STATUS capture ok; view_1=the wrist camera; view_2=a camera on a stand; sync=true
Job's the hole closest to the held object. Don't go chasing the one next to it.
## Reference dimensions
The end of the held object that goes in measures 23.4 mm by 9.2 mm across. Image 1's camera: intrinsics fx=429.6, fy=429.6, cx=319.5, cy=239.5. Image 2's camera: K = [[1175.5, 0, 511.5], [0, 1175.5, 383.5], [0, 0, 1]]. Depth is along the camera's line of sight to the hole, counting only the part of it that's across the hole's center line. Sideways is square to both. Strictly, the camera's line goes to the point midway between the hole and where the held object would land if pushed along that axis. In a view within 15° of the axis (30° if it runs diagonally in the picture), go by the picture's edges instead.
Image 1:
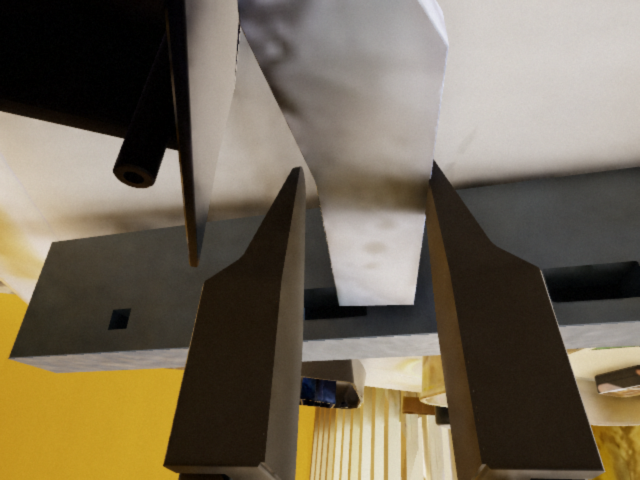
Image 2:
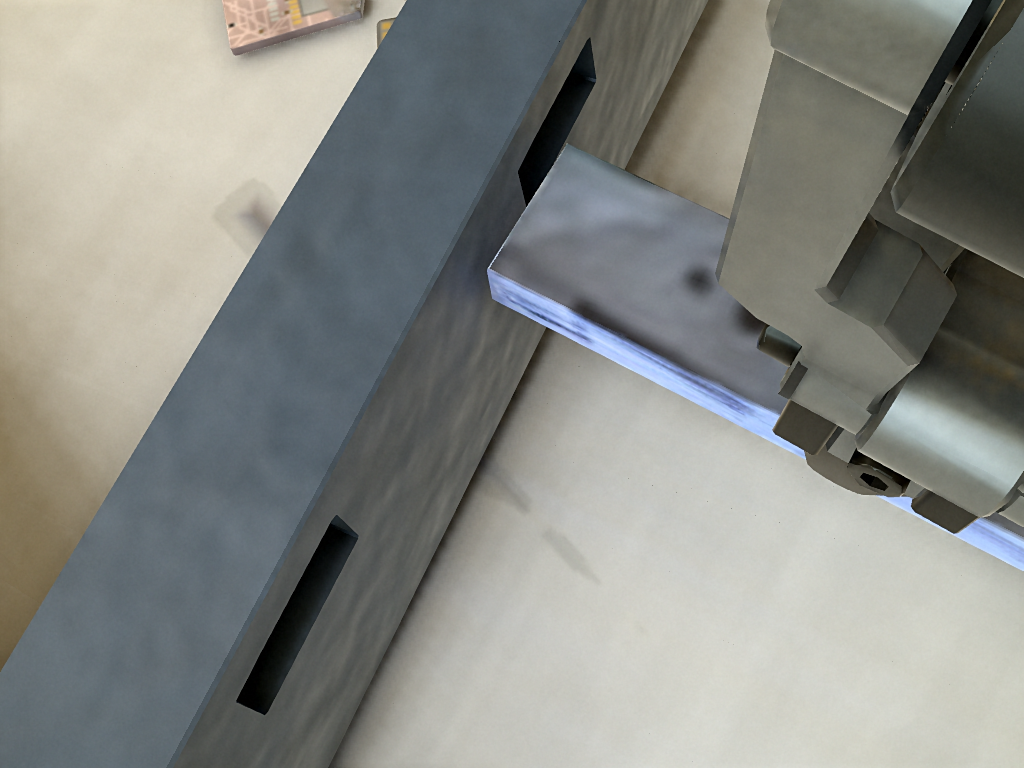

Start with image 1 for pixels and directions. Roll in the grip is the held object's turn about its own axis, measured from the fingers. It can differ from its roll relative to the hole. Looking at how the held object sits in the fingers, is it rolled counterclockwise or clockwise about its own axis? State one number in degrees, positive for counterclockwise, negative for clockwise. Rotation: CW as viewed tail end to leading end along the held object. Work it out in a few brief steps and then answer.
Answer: Across its leading end, its midline runs from (338, 293) to (412, 292)
Square in the fingers, that would run from (338, 294) to (412, 291)
So it's rolled about 1° clockwise
Final answer: -1

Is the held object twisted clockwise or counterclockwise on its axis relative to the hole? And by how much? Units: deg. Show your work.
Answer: Across its leading end, its midline runs from (338, 293) to (412, 292)
Matched to the hole, that would run from (338, 294) to (412, 291)
So it's rolled about 1° clockwise
Final answer: clockwise, 1 deg

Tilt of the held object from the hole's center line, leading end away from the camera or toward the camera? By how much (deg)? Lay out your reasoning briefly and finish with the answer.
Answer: If it were straight, the held object would be seen about 24° from end-on
It's seen about 25° from end-on
Its tail end leans 25 - 24 = 1° away from the camera, so its leading end points toward the camera
Final answer: toward, 1 deg

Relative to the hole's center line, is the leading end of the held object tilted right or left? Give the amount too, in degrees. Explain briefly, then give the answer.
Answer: Leading end at (375, 293)
50 mm back along its center line: (364, 193)
If it were straight, that would be at (343, 204)
The difference has a component of 24.8 px right
At about 4.65 px/mm, that's 24.8 / 4.65 = 5.3 mm
Its tail end leans asin(5.3 / 50) = 6° that way, so its leading end points left
Final answer: left, 6 deg

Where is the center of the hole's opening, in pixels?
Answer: (327, 302)

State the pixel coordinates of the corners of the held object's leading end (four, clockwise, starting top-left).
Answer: (339, 281), (411, 279), (413, 305), (338, 307)

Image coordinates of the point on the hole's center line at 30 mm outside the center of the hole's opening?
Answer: (301, 261)

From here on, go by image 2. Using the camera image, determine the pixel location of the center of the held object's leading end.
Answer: (528, 219)

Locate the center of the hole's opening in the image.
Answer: (559, 123)

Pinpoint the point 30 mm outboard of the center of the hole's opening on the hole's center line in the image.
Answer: (758, 182)

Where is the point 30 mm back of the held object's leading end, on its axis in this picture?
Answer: (721, 308)

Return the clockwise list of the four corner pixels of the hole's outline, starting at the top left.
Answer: (590, 32), (596, 81), (527, 213), (517, 170)

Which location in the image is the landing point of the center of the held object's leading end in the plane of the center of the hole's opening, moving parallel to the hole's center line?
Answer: (514, 214)

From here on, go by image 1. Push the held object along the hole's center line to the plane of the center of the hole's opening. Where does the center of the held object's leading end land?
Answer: (376, 295)

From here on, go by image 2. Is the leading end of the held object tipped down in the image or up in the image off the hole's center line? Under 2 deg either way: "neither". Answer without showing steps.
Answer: up

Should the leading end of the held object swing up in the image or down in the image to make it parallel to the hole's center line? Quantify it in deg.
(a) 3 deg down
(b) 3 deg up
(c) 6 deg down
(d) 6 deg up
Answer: c
